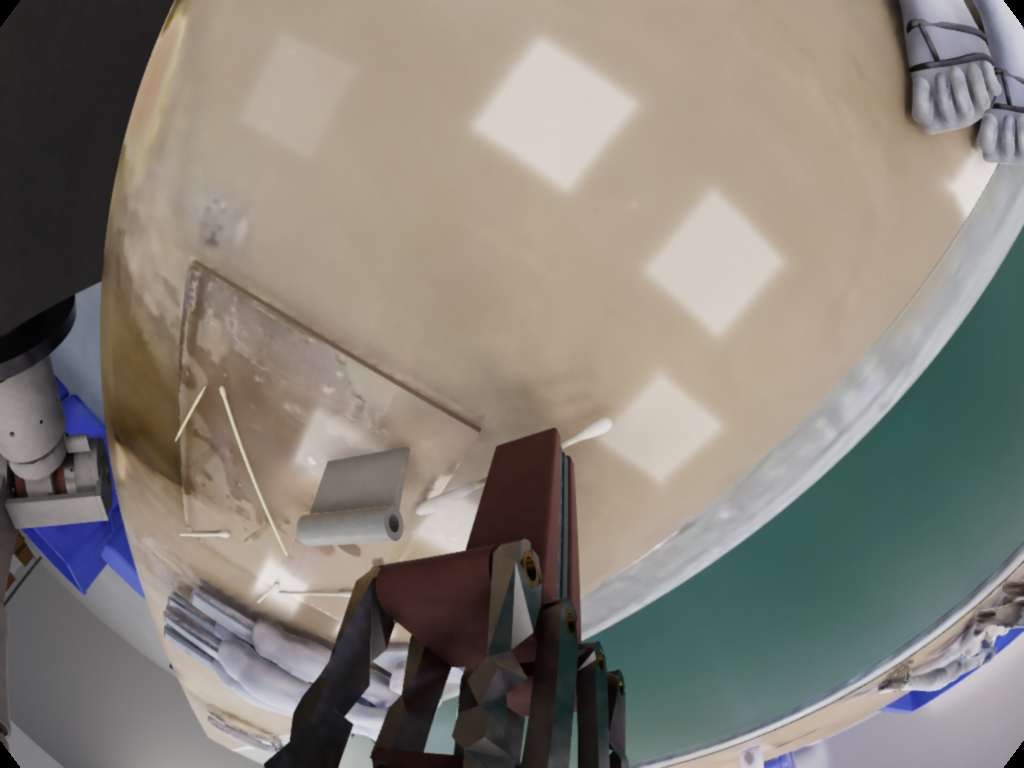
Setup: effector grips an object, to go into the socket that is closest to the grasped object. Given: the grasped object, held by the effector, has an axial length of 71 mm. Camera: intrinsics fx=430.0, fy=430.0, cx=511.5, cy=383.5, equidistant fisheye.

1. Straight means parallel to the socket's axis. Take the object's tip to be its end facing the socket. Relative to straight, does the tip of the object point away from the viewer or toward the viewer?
toward

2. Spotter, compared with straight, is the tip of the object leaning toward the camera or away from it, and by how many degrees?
Toward the camera, 7°

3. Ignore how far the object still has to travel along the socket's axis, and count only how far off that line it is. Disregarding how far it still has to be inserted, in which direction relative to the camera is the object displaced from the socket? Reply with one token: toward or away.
away

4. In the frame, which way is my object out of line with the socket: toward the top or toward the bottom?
top

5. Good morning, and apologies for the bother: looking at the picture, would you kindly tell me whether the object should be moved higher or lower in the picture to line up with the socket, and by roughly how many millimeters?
Lower, by 3.1 mm

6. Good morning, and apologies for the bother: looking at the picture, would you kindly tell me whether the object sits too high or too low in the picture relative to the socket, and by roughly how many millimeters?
Too high, by 3.1 mm

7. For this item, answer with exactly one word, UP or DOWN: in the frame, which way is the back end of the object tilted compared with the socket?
UP

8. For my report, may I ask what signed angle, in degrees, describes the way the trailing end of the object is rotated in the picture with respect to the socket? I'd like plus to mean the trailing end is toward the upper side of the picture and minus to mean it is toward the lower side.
+16°

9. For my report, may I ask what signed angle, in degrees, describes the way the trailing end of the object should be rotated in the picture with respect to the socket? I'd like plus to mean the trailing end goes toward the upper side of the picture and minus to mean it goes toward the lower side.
-16°
